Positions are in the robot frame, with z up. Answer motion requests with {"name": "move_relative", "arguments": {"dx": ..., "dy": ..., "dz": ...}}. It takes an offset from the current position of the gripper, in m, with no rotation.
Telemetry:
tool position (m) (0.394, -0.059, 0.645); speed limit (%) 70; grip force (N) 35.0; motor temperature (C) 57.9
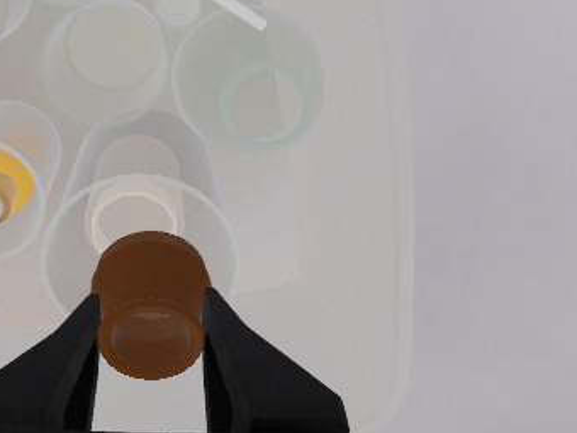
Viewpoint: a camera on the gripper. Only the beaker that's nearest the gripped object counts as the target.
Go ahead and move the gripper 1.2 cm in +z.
{"name": "move_relative", "arguments": {"dx": 0.000, "dy": 0.000, "dz": 0.012}}
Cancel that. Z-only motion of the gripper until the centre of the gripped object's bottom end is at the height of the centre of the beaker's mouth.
{"name": "move_relative", "arguments": {"dx": 0.000, "dy": 0.000, "dz": -0.006}}
